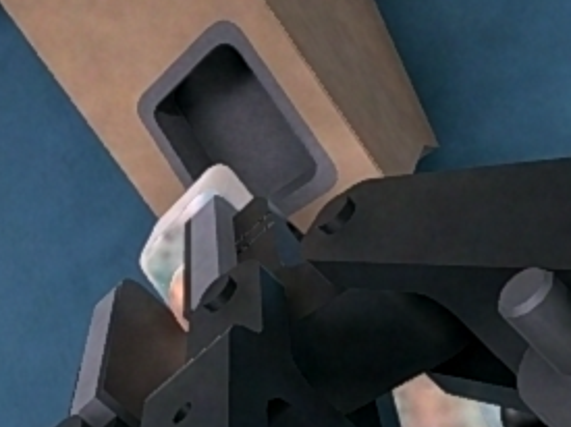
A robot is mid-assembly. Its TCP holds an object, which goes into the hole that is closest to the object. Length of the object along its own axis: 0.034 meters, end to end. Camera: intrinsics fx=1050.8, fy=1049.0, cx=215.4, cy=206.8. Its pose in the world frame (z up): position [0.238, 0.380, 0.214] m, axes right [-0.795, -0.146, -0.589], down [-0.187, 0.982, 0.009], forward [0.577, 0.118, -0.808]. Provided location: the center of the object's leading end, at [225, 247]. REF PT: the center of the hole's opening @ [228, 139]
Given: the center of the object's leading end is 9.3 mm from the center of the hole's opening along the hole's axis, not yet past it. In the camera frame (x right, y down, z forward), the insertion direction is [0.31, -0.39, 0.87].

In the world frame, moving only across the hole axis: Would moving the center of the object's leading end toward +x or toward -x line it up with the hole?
+x
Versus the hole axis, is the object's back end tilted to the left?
No
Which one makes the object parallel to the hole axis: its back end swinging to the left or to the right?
Left
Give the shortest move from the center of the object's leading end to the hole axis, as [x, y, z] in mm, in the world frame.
[1.1, -17.3, 6.8]
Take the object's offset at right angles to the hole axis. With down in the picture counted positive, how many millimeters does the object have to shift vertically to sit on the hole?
-18.4 mm
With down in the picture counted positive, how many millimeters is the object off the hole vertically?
18.4 mm
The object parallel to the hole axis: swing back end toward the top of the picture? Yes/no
No
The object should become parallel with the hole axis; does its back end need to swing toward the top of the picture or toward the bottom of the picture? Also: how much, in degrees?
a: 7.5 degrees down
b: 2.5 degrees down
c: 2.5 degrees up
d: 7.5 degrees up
a
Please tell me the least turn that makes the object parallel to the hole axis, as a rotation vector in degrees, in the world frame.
[-6, 12, -7]
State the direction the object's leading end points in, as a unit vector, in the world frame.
[0.53, -0.18, -0.83]
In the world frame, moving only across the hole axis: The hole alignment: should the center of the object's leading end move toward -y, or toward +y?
-y
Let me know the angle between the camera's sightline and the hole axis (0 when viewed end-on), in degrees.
26.5
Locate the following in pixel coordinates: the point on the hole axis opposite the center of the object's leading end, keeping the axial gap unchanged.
[213, 156]
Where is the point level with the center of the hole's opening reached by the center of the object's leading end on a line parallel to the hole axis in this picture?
[240, 227]
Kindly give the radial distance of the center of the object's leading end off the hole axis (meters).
0.0186
